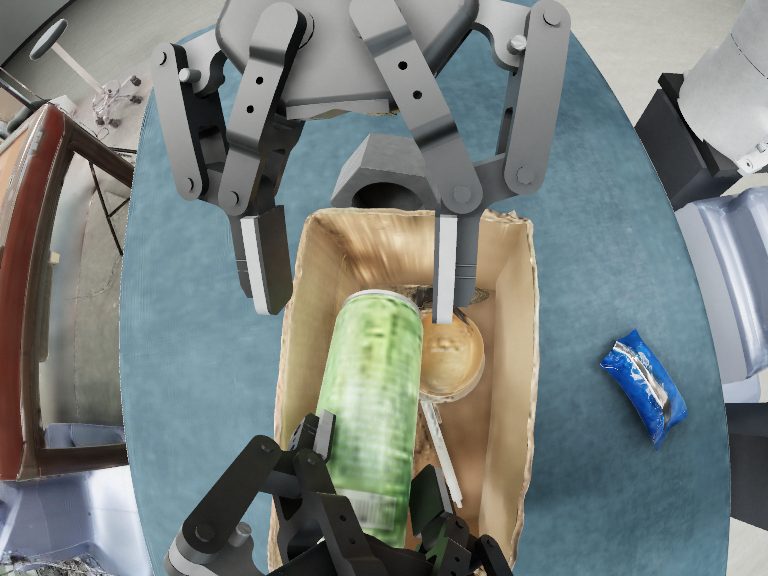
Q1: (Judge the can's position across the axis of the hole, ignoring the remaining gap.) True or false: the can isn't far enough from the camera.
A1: False
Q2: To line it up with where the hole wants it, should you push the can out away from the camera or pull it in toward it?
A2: Pull in
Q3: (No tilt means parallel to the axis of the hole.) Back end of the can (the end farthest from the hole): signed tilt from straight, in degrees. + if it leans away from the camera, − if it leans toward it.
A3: -5°
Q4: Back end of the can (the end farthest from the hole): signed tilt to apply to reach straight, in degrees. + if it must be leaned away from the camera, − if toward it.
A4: 5°
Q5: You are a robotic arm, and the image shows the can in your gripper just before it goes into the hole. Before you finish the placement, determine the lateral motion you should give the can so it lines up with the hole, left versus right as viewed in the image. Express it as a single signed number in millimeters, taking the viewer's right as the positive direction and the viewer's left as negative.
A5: -8.5 mm
